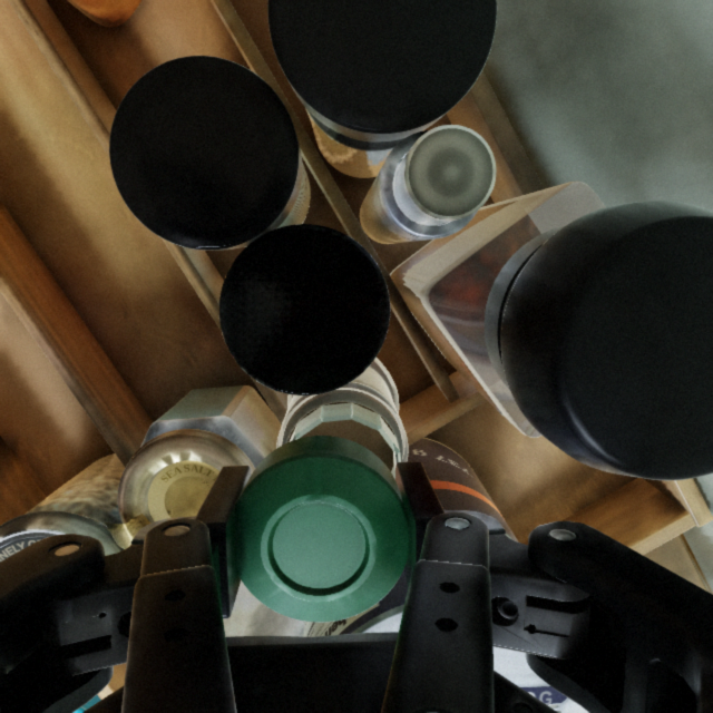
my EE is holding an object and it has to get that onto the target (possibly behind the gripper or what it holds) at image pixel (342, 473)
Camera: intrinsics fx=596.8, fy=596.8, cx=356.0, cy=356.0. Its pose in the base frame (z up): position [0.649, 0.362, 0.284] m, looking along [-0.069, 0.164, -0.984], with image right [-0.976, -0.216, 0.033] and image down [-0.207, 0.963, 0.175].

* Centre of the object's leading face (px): (322, 511)
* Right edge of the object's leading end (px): (402, 512)
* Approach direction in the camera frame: [-0.03, -0.17, 0.98]
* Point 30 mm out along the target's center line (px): (343, 520)
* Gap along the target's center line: 20.9 mm
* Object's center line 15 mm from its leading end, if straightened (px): (320, 540)
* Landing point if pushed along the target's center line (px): (324, 480)
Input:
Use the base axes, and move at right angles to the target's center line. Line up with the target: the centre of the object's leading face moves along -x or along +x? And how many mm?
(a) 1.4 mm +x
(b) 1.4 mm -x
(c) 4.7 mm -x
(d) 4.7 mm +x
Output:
c
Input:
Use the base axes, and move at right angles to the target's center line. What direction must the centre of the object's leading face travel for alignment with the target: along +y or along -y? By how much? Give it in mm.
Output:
-y, 3.0 mm
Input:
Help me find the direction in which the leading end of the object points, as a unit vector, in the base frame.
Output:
[-0.02, -0.01, -1.00]
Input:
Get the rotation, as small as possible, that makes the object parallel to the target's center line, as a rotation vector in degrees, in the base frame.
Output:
[0, -1, 0]
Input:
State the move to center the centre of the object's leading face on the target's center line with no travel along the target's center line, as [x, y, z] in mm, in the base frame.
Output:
[-4.7, -3.0, 0.0]
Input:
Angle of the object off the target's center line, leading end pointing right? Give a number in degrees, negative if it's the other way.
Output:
1
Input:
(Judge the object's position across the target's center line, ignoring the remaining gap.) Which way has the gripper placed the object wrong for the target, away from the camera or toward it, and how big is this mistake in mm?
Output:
Away from the camera, 2.0 mm.
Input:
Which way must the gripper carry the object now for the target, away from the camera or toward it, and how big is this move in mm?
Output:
Toward the camera, 2.0 mm.
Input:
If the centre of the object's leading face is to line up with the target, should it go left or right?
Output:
Right
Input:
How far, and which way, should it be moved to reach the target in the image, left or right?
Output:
5.2 mm right
